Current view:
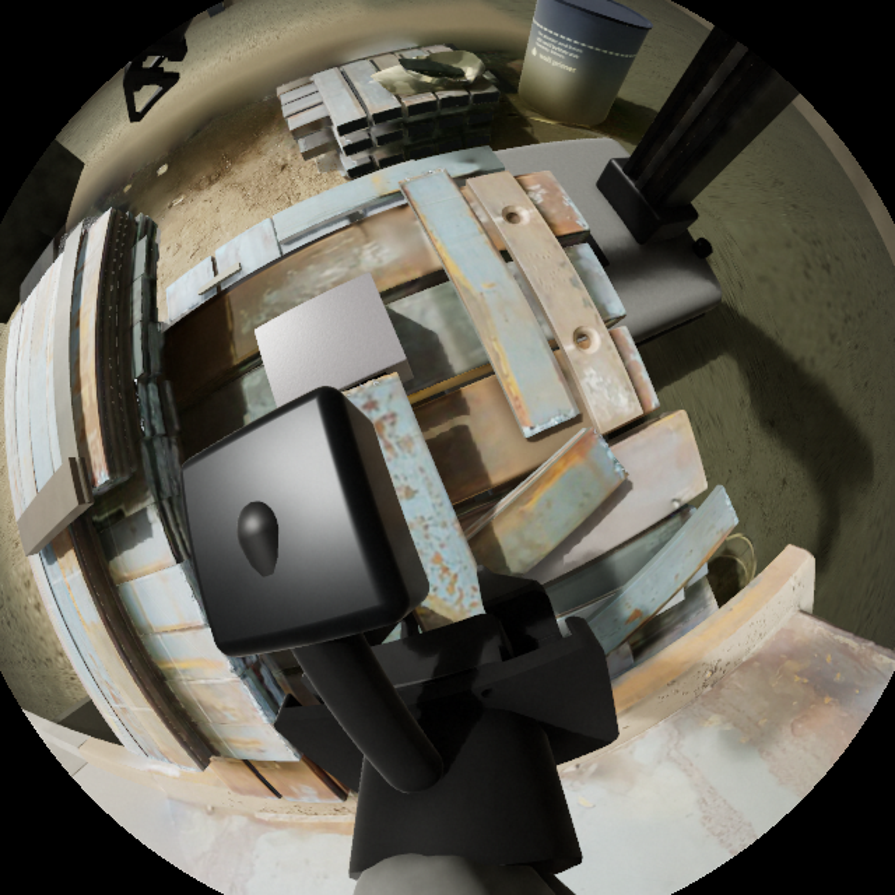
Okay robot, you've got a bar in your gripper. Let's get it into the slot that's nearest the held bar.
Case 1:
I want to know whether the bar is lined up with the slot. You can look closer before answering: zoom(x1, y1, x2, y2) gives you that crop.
zoom(190, 260, 610, 680)
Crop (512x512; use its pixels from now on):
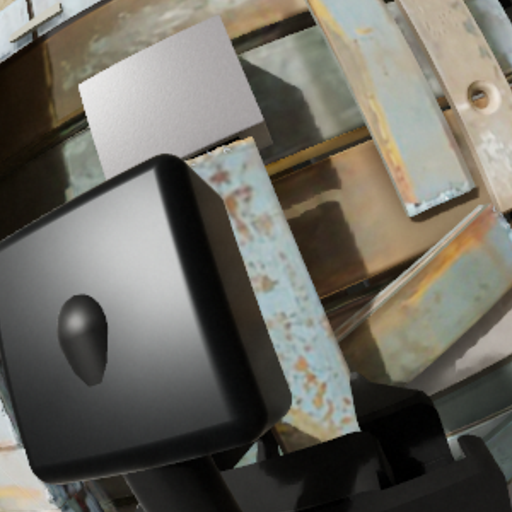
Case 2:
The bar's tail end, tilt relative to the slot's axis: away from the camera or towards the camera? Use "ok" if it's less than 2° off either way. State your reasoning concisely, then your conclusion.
If it were straight, the bar would be seen about 75° from end-on
It's seen about 75° from end-on
Its tail end leans 75 - 75 = 0°
So: ok
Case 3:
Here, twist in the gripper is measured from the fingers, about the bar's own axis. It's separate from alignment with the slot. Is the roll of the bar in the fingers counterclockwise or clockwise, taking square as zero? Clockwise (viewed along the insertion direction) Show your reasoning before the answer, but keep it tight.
Across its leading end, its midline runs from (161, 171) to (251, 135)
Square in the fingers, that would run from (164, 173) to (250, 133)
So it's rolled about 11° clockwise
So: Clockwise
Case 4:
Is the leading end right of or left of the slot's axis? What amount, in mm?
4.4 mm right
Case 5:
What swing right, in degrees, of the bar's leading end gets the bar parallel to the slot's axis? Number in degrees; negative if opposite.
-1
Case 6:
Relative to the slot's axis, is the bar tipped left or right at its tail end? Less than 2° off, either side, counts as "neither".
neither
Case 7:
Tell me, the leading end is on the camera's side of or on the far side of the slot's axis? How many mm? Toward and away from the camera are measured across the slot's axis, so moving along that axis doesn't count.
Can't tell exactly from this view: somewhere between 23.0 mm to the camera's side and 10.0 mm to the camera's side. I'd look again from closer, or from another side.
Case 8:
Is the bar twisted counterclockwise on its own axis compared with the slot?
No
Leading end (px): (206, 153)
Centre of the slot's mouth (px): (197, 157)
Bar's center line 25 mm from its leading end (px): (226, 206)
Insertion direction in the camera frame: [-0.39, -0.92, 0.00]
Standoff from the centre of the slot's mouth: 3.8 mm
